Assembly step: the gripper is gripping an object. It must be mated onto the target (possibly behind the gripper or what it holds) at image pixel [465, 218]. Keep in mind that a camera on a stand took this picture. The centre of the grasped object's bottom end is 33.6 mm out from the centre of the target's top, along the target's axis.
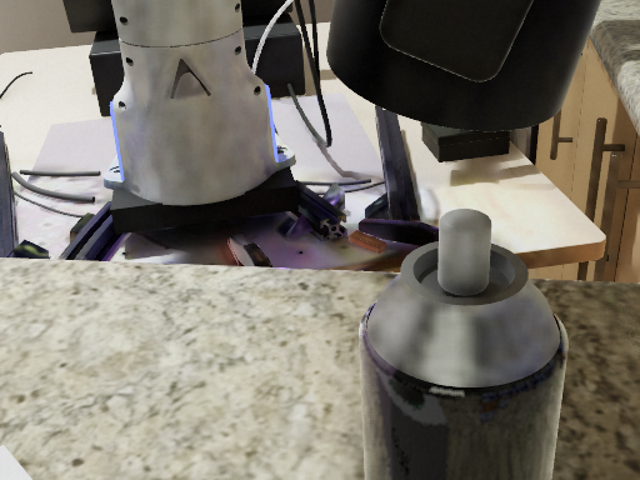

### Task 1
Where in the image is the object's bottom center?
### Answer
[444, 69]
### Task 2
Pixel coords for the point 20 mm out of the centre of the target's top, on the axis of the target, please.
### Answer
[468, 136]
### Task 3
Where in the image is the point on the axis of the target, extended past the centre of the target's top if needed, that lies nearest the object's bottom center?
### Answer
[471, 75]
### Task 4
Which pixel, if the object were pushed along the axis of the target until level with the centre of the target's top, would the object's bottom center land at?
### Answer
[441, 209]
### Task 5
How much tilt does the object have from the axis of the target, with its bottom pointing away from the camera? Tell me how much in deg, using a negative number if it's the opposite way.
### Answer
7
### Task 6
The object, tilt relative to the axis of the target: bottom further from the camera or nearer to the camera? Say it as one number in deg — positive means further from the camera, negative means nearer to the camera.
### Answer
7
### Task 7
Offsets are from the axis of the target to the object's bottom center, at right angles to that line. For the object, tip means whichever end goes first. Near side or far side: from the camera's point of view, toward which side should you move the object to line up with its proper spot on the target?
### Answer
Near side
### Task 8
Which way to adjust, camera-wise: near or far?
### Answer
Near.
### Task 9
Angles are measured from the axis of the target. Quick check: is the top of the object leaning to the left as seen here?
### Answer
No.
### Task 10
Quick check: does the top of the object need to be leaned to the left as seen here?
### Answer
Yes.
